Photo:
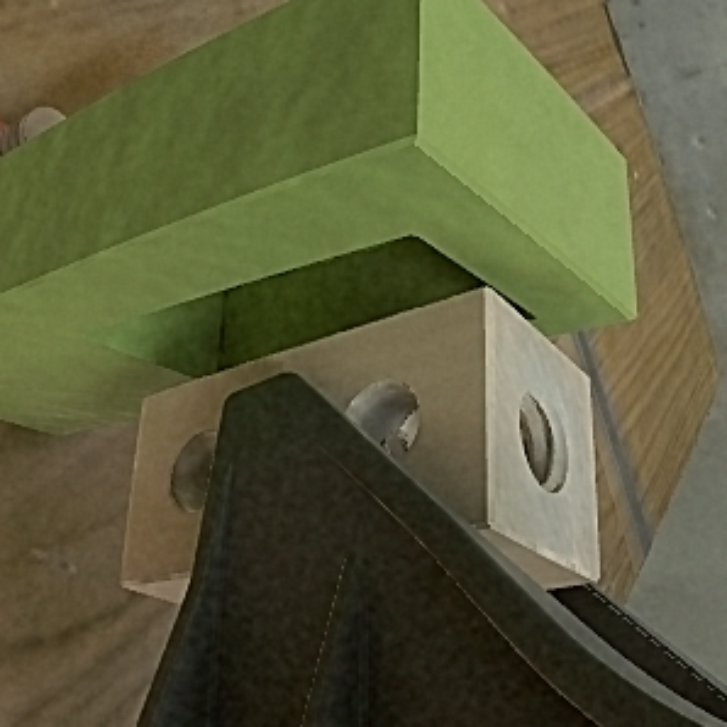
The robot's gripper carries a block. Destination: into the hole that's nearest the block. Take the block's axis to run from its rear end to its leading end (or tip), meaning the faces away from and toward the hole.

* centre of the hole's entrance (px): (294, 326)
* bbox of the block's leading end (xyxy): [141, 281, 590, 456]
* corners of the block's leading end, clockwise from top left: (141, 395), (488, 281), (590, 375), (266, 456)
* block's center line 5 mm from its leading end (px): (354, 417)
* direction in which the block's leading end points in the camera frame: [0.02, -0.91, 0.41]
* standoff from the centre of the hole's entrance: 8 mm
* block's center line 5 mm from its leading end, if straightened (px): (354, 418)

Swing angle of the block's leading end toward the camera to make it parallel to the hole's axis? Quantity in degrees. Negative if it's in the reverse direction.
8

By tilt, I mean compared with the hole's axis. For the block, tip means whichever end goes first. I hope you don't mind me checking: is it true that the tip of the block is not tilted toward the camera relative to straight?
Yes

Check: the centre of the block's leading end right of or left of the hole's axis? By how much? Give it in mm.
right, 9 mm

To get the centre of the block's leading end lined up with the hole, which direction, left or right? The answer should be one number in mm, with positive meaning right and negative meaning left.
-9

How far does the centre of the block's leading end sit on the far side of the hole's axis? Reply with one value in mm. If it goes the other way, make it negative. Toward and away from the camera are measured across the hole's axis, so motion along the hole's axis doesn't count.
3

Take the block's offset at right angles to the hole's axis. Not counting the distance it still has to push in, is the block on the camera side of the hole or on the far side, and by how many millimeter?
On the far side, 3 mm.
